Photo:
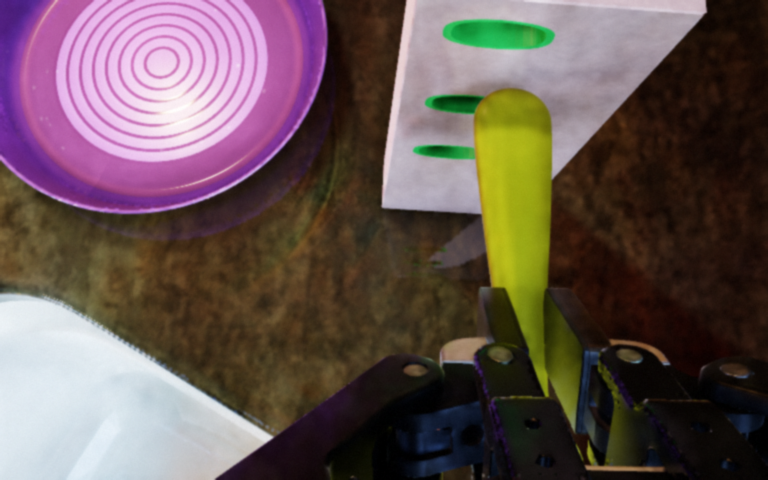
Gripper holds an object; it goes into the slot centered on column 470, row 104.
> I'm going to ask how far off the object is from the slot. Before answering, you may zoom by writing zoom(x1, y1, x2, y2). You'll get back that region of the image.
zoom(320, 10, 740, 430)
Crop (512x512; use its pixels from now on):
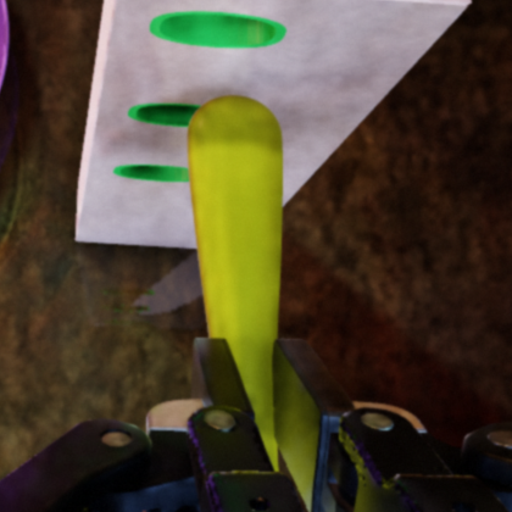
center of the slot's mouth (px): (182, 115)
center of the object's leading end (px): (232, 96)
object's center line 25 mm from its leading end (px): (236, 196)
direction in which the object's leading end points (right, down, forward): [-0.01, -0.99, 0.14]
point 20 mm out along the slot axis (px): (182, 185)
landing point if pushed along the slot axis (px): (232, 81)
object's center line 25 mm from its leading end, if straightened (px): (232, 192)
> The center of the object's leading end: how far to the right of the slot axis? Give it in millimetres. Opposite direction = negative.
12.5
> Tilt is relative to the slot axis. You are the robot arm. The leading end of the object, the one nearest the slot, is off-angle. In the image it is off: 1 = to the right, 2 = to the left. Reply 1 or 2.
2
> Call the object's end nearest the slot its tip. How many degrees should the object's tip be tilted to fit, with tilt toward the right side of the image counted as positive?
2°
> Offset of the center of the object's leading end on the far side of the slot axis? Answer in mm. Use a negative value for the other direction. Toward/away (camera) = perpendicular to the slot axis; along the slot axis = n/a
-17.1
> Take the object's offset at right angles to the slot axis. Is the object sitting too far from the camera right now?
No
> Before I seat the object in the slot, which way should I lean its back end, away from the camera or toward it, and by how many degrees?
Toward the camera, by 7 degrees.
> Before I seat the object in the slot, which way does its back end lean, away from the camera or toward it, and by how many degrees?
Away from the camera, by 7 degrees.
